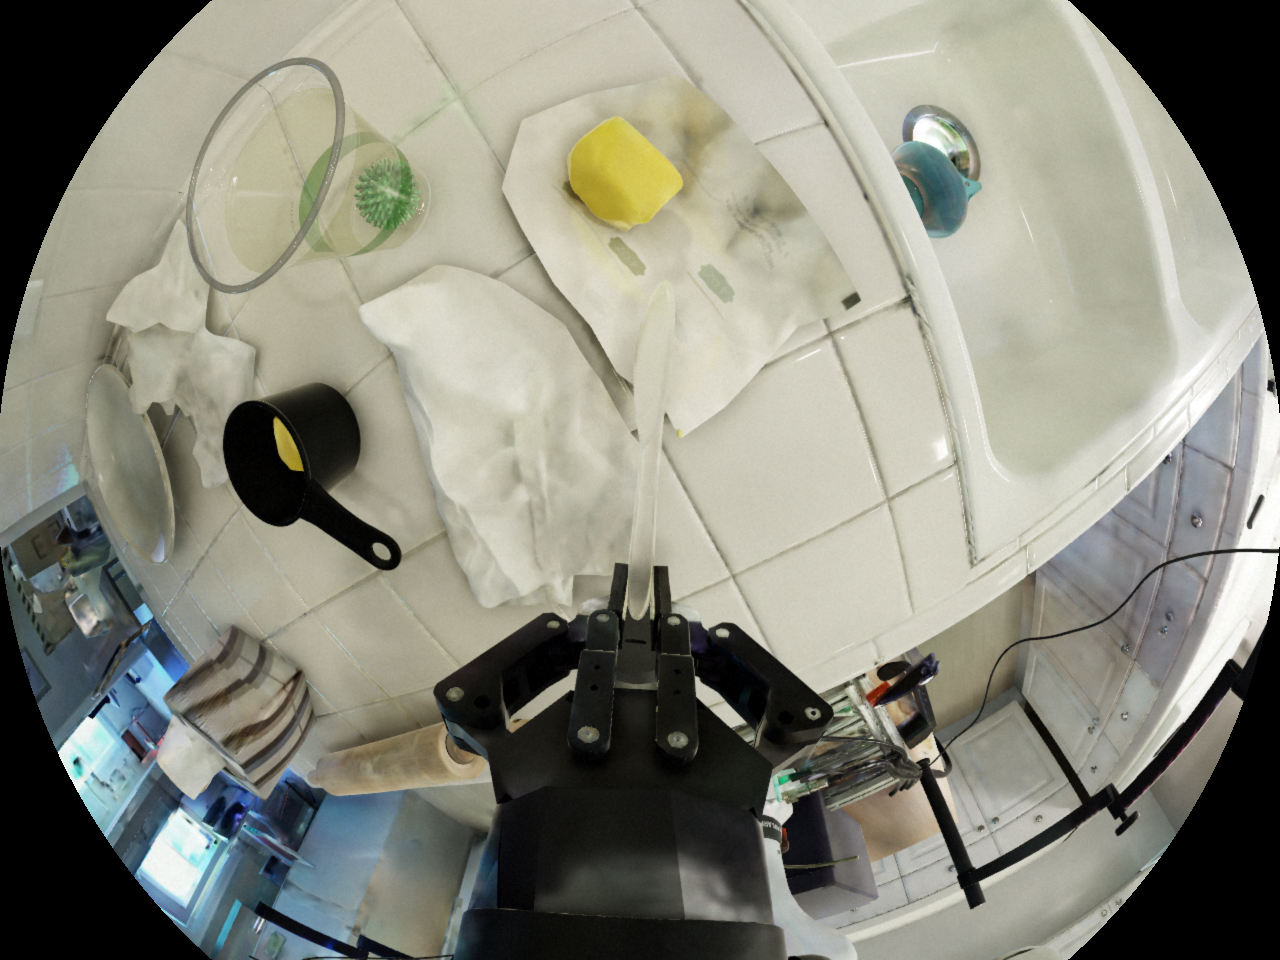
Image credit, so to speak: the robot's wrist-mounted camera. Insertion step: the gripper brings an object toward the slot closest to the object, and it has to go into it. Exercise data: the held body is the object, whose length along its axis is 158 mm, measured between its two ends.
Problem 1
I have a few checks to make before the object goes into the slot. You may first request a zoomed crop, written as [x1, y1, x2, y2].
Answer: [570, 520, 730, 680]
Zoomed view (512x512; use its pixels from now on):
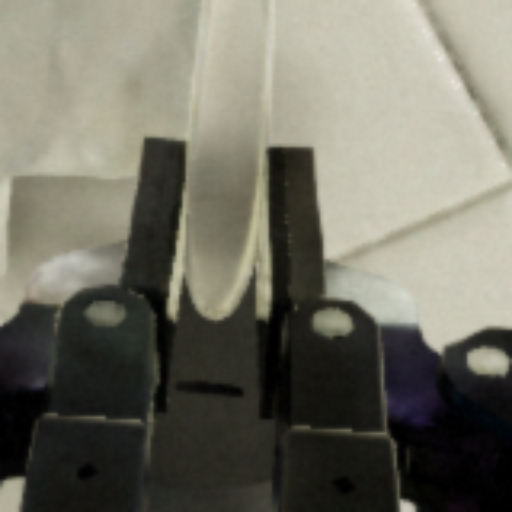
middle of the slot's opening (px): (209, 388)
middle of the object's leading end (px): (212, 317)
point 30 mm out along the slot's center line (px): (218, 248)
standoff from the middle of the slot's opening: 1.9 cm
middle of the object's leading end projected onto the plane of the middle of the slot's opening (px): (207, 404)
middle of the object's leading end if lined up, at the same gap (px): (214, 301)

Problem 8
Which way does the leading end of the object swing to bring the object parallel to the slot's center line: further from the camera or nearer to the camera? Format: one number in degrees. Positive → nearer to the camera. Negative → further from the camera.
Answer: -1.4

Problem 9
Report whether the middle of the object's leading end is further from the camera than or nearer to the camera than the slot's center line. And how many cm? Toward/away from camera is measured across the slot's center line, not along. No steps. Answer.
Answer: 0.4 cm nearer
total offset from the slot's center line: 0.4 cm
